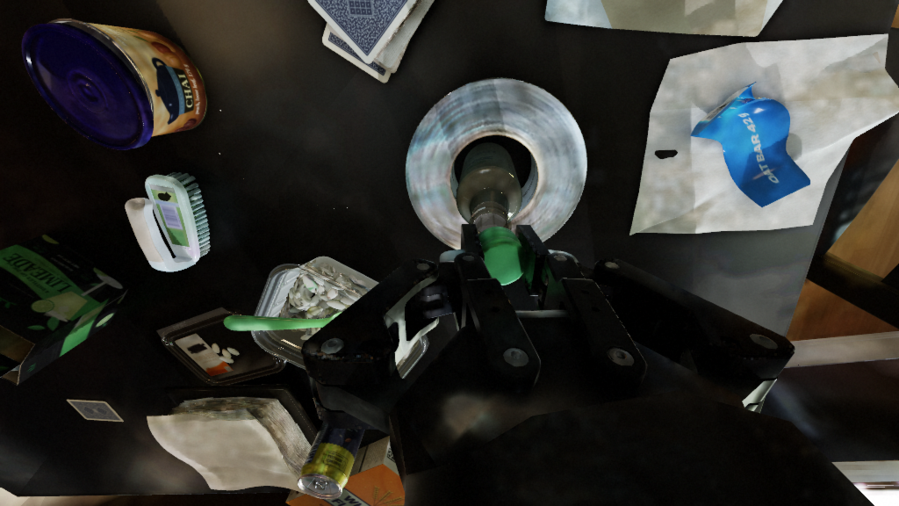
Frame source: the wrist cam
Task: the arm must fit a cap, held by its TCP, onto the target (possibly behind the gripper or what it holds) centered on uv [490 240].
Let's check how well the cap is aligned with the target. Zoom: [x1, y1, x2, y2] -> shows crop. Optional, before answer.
[430, 200, 530, 300]
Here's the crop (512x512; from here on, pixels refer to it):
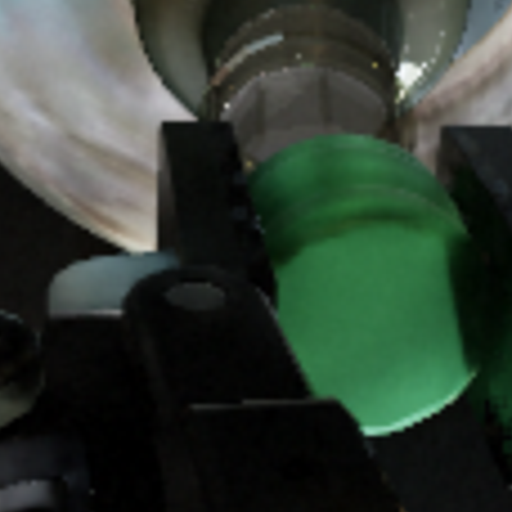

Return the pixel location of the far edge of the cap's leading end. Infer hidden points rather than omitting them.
[338, 347]

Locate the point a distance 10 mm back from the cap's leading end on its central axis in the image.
[350, 288]

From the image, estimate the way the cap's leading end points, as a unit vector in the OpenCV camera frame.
[-0.04, -0.46, 0.89]

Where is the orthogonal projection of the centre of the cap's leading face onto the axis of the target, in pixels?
[307, 230]

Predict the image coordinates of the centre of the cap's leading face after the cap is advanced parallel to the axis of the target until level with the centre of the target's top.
[332, 220]

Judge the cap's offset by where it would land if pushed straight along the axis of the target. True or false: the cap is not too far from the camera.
False

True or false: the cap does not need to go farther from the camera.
True

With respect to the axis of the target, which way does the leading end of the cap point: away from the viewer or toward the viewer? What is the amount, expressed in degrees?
1 degree away

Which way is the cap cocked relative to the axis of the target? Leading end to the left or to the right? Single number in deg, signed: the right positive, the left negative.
-8

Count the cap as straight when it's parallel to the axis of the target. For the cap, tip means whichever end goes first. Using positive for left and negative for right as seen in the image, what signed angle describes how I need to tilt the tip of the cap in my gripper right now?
-8°
